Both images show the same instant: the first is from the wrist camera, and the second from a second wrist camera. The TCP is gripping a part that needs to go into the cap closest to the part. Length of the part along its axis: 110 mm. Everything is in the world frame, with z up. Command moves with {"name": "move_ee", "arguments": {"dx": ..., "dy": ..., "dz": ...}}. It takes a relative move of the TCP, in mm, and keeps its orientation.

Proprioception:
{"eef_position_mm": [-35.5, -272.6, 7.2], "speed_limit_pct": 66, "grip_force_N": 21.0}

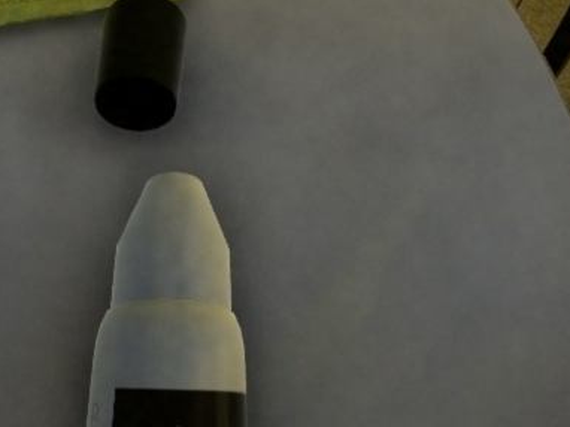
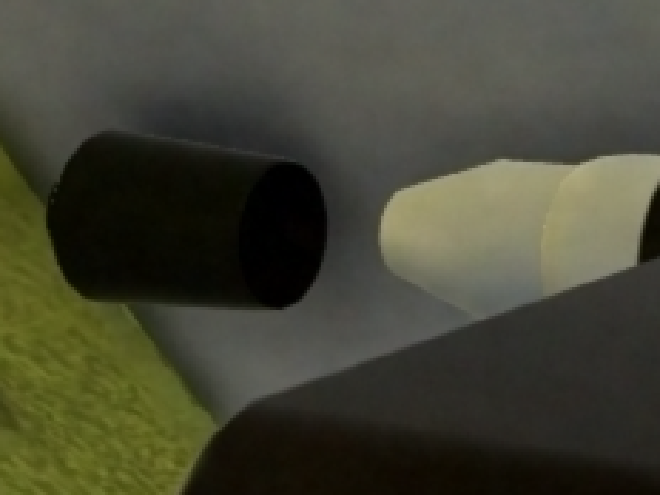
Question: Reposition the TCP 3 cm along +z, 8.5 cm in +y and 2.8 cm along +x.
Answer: {"name": "move_ee", "arguments": {"dx": 28.0, "dy": 85.0, "dz": 30.0}}

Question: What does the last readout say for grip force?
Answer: 21.0 N
